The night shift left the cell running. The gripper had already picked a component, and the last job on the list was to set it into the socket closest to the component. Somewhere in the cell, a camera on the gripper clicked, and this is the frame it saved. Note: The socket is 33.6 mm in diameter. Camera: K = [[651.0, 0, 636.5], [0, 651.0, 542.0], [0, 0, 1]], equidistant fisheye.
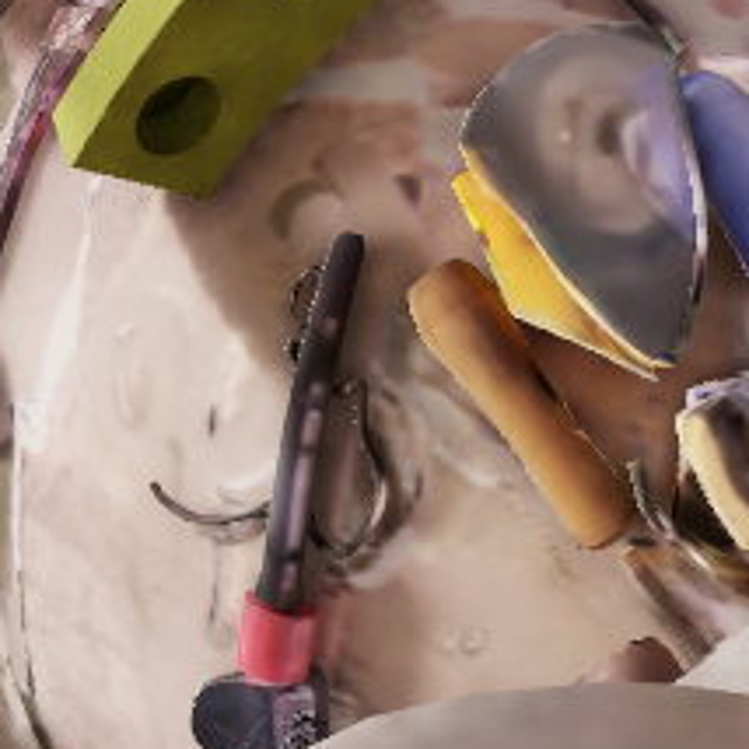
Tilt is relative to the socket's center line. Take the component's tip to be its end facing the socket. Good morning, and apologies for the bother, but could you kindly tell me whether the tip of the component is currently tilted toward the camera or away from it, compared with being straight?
Away
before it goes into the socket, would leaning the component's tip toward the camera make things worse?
no
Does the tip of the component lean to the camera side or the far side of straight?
It leans to the far side, by 16°.
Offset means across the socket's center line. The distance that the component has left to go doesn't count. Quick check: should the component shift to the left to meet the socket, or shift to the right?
It should shift to the left.
